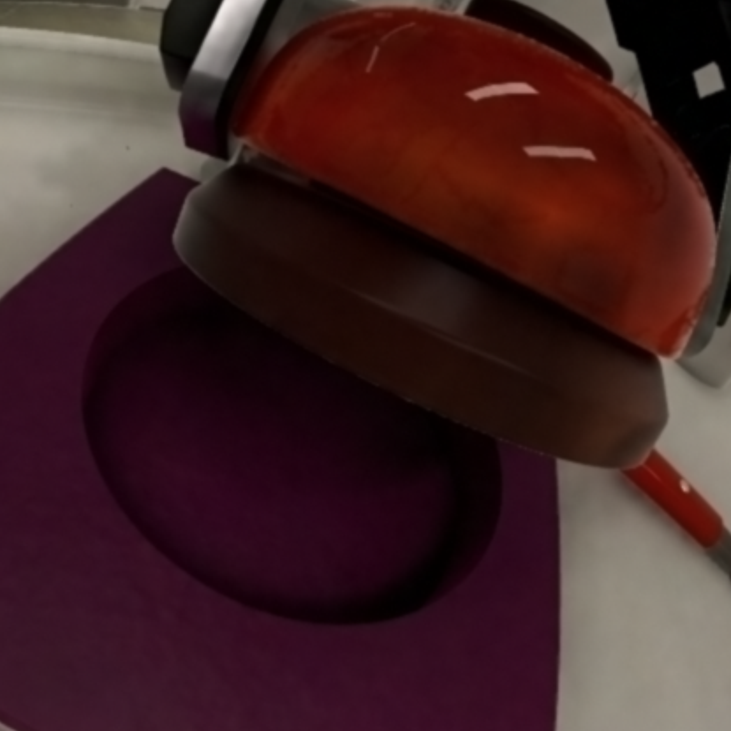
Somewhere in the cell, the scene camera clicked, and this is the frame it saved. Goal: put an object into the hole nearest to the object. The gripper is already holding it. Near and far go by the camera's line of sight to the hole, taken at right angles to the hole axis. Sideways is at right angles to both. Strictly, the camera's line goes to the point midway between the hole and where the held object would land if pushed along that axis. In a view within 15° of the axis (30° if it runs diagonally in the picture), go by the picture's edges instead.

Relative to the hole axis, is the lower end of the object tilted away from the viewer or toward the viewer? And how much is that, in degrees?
Toward, 23°
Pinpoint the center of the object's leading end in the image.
x=420, y=323
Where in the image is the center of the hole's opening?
x=313, y=403
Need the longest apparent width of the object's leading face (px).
521 px
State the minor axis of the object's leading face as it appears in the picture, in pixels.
105 px
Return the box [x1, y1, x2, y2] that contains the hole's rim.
[81, 259, 502, 623]
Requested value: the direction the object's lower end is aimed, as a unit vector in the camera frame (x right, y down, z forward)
[-0.37, 0.86, 0.34]
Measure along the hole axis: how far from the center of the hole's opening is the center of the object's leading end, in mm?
23.1 mm
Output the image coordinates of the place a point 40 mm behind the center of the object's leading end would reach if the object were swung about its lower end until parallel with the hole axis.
x=579, y=75
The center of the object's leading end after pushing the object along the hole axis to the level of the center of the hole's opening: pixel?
x=354, y=421
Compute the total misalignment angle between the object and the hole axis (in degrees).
24°
